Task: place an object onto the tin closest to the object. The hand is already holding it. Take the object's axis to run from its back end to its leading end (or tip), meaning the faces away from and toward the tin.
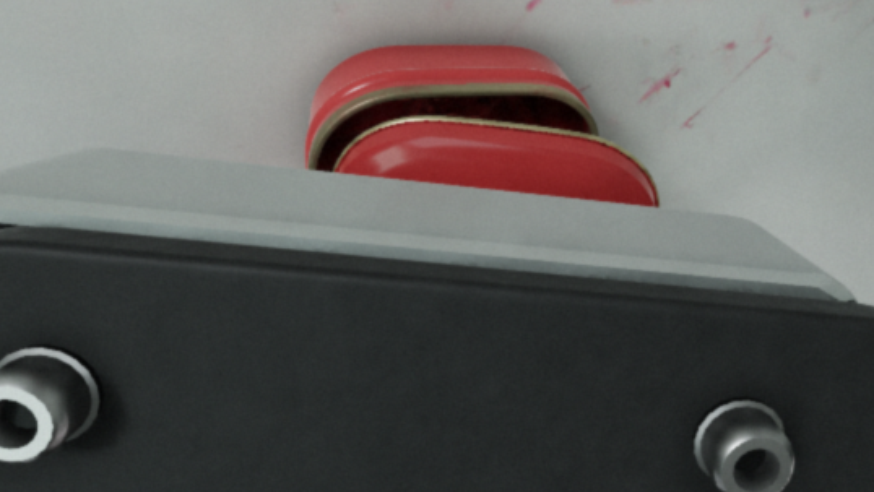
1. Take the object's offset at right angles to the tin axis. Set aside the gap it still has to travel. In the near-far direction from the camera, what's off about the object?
It's too far from the camera.
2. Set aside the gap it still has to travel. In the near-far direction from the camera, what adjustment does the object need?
Move it nearer the camera.
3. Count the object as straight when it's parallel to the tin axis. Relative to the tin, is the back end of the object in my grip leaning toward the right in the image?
No
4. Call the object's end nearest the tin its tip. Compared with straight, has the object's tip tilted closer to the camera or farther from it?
Farther from the camera.
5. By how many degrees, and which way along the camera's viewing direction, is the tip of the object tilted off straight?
6° away from the camera
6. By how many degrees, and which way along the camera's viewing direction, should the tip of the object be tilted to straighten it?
6° toward the camera
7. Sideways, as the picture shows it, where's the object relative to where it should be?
Too far right
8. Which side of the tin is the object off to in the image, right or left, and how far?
Right, 5.7 mm
